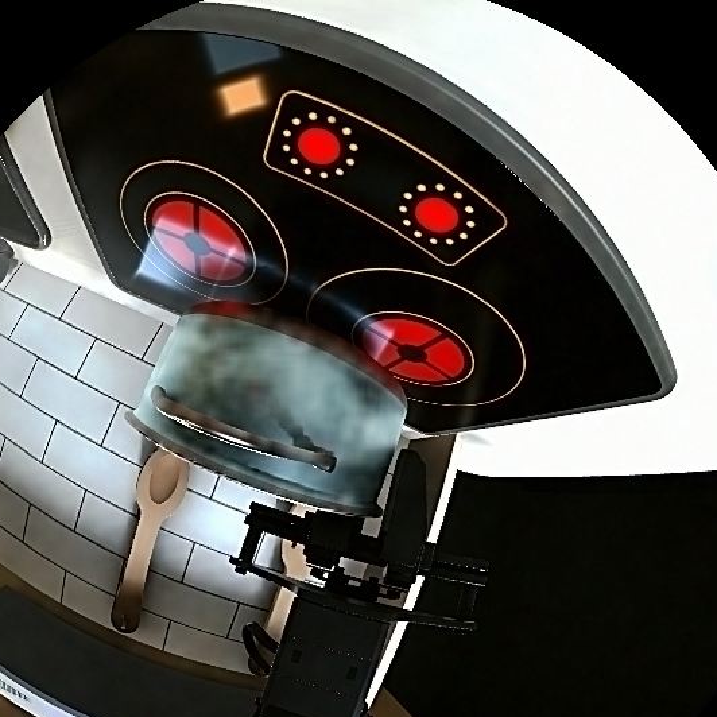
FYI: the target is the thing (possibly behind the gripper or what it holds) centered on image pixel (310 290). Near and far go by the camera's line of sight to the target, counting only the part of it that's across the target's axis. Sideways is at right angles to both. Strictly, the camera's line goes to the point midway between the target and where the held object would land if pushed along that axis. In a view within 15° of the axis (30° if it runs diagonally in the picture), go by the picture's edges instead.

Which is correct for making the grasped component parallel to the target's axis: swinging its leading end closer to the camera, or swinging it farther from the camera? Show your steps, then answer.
If it were straight, the grasped component would be seen about 67° from end-on
It's seen about 76° from end-on
Its rear end leans 76 - 67 = 9° farther from the camera, so its leading end points closer to the camera
So: farther
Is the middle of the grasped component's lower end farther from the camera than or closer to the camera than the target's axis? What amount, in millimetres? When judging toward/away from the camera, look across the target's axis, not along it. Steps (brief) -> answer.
Leading end at (297, 355), target at (310, 290)
Gap along the axis ≈ 21.0 mm
Pushed straight on, it lands at (314, 320)
Its miss has a component of 25.0 px farther from the camera
Scale that way ≈ 1.16 px/mm
Offset = 25.0 / 1.16 = 21.6 mm
So: farther, 21.6 mm
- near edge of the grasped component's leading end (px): (319, 322)
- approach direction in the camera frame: [0.34, -0.91, 0.24]
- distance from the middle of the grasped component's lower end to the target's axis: 23.0 mm
